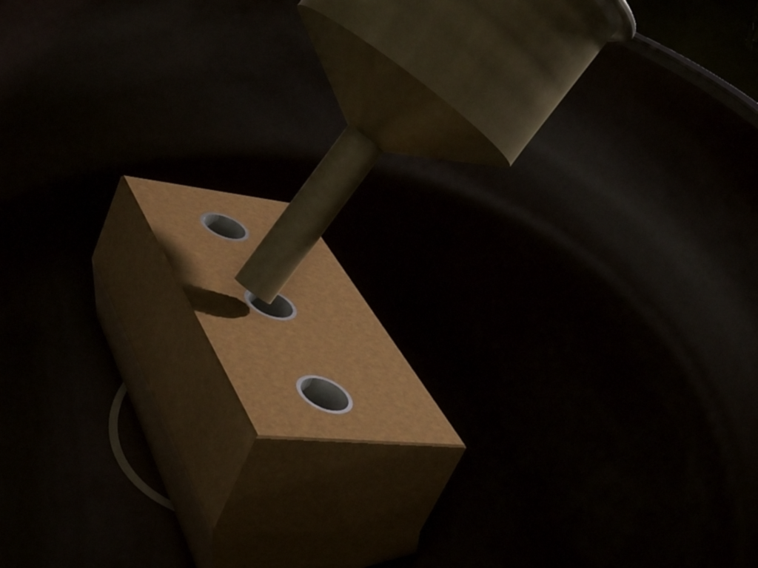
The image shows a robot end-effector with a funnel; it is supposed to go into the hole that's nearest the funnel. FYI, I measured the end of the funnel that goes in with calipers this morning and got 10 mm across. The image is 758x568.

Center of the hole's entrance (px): (270, 303)
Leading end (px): (252, 290)
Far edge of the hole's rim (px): (274, 293)
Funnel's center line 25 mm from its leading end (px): (318, 201)
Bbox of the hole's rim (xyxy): [248, 289, 292, 317]
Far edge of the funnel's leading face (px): (251, 287)
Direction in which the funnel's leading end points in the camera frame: [-0.60, 0.80, 0.03]
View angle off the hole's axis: 62°
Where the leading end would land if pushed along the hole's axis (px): (244, 308)
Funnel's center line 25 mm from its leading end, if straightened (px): (292, 196)
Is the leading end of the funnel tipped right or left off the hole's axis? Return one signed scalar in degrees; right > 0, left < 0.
-13
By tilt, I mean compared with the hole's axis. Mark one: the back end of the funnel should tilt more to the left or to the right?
left
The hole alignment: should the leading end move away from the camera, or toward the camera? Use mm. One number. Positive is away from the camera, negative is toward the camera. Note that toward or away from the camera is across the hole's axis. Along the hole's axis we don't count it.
7.0
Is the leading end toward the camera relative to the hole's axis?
Yes
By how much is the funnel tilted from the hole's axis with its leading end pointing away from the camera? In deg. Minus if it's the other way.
-22
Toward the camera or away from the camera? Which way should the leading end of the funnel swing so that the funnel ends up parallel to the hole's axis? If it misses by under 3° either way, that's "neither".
Away
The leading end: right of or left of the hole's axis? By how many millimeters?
Left, 4.9 mm
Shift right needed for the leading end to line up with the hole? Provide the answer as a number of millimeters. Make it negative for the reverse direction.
4.9
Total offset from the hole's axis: 8.5 mm
